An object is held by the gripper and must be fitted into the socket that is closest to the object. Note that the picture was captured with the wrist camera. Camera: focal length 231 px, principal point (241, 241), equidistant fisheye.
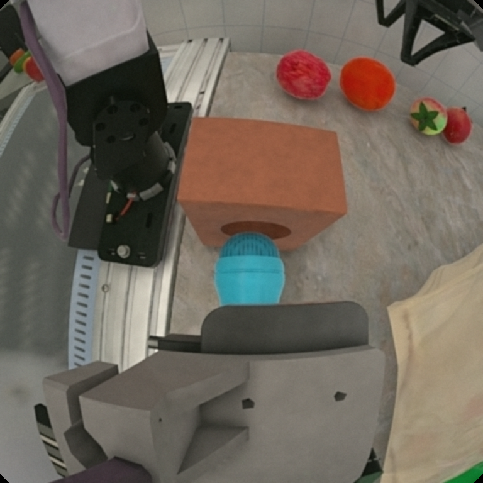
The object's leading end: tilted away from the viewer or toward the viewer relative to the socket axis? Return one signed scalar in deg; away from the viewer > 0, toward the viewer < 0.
0
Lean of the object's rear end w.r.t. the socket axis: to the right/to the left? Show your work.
Leading end at (249, 233)
30 mm back along its center line: (249, 276)
If it were straight, that would be at (247, 276)
The difference has a component of 2.4 px to the right
At about 1.48 px/mm, that's 2.4 / 1.48 = 1.6 mm
Its rear end leans asin(1.6 / 30) = 3° that way, so its leading end points to the left
So: right
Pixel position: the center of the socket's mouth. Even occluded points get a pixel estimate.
(255, 231)
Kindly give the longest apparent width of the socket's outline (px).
71
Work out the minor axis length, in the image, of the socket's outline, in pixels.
19
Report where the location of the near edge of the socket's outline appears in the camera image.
(256, 221)
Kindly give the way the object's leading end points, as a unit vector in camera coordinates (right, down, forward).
[0.00, -0.98, 0.22]
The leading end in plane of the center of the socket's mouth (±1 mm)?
yes
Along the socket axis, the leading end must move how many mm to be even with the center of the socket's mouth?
0.3 mm
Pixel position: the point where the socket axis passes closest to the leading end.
(255, 232)
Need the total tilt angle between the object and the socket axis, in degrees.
3
